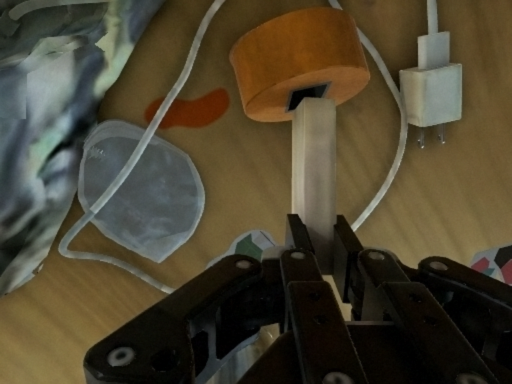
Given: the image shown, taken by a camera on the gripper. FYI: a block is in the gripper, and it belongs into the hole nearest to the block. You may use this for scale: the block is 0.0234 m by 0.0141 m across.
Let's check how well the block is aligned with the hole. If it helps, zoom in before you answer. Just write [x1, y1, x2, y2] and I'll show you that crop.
[160, 20, 440, 300]
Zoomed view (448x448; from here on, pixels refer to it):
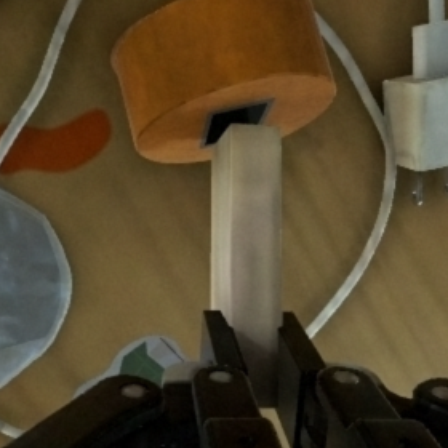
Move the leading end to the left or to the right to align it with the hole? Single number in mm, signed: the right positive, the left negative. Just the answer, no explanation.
-1.8
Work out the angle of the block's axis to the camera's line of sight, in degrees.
72 degrees
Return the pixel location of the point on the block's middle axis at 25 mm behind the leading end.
[244, 223]
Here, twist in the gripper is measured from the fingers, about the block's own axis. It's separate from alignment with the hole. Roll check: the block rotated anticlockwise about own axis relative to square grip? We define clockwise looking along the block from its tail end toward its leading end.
No
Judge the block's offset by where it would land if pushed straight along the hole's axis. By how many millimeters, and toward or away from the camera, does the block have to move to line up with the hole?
4.6 mm away from the camera.
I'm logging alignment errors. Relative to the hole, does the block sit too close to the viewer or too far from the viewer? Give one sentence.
It sits too close to the viewer.
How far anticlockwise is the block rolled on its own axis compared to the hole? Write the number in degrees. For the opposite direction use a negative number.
-7
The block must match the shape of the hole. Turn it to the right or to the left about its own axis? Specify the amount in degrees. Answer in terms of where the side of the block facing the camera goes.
Left, 7 degrees
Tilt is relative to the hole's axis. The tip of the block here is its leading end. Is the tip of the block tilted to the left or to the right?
The tip is tilted to the right.
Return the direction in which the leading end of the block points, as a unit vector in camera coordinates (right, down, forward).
[0.01, -1.00, 0.08]
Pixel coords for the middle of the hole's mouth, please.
[234, 125]
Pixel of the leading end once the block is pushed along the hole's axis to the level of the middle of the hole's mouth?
[239, 118]
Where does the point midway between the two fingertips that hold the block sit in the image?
[245, 344]
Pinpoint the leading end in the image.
[244, 137]
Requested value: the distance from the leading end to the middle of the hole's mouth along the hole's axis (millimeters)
5.8 mm
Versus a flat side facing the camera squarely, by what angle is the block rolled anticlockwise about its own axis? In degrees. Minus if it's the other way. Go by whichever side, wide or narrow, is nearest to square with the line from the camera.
-16
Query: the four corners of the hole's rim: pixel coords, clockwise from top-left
[212, 114], [268, 102], [252, 134], [204, 145]
